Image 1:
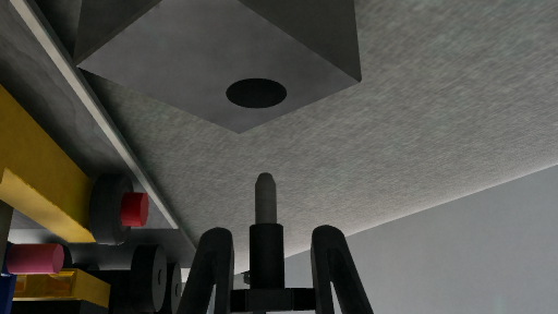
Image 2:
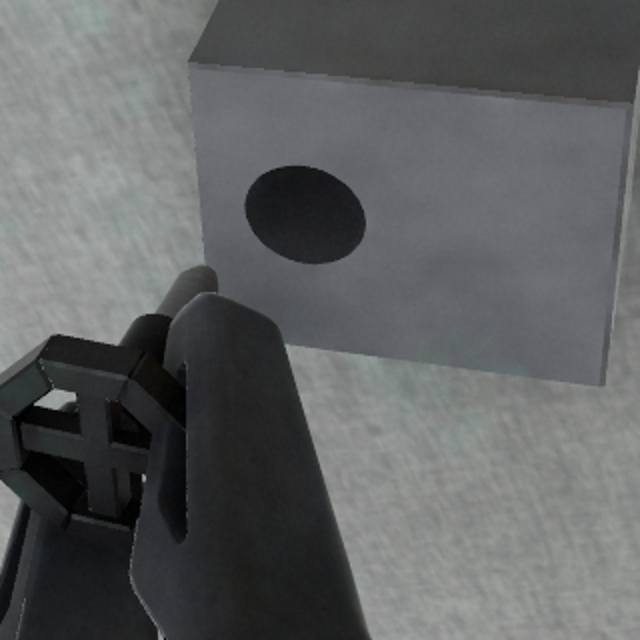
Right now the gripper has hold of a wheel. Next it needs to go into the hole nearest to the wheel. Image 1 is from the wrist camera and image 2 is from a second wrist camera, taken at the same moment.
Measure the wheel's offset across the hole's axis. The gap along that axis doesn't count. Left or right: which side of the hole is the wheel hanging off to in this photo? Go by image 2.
left
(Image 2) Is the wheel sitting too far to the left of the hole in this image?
Yes
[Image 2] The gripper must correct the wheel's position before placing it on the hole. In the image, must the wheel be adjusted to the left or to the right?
To the right
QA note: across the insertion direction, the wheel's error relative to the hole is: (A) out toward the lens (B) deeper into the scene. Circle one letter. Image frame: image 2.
A
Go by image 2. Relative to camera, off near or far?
Near
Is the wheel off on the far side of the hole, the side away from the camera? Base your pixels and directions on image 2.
No
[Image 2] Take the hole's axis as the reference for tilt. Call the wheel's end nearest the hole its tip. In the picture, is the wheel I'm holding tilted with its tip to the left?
No
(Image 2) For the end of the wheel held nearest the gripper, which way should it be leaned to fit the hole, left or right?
right
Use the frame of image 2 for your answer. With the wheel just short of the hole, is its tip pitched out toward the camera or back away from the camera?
Back away from the camera
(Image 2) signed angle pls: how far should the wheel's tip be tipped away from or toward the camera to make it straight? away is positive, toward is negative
-2°
